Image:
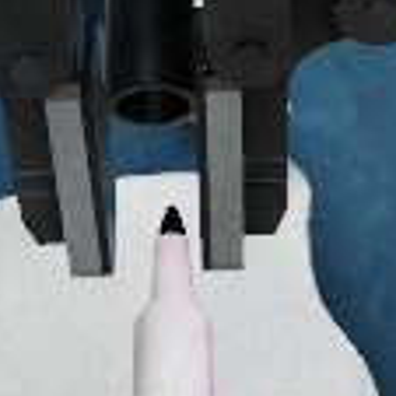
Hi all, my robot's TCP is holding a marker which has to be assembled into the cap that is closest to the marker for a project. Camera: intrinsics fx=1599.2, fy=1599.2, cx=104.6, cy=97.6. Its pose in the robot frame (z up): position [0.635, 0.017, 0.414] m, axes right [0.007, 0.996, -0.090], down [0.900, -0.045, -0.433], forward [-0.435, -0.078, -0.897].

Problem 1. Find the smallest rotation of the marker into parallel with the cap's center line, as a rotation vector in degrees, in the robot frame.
[0, 6, 1]
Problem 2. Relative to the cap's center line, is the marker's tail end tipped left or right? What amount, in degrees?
1.1° left
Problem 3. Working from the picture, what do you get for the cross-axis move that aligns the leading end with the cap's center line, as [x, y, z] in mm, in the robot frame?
[0.1, -2.8, -2.6]
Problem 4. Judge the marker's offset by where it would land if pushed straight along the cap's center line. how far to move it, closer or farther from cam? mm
farther, 2.7 mm
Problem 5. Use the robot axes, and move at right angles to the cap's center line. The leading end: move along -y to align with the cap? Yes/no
Yes
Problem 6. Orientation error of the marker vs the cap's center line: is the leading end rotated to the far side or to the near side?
Far side
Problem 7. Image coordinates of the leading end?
(172, 207)
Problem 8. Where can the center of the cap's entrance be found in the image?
(152, 107)
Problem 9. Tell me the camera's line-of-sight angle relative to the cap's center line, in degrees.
63.3
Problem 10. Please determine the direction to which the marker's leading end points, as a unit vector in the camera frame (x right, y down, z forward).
[0.02, -0.84, 0.54]
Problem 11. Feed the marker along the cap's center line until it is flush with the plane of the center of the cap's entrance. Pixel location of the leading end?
(169, 99)
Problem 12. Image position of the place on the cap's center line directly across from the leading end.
(155, 214)
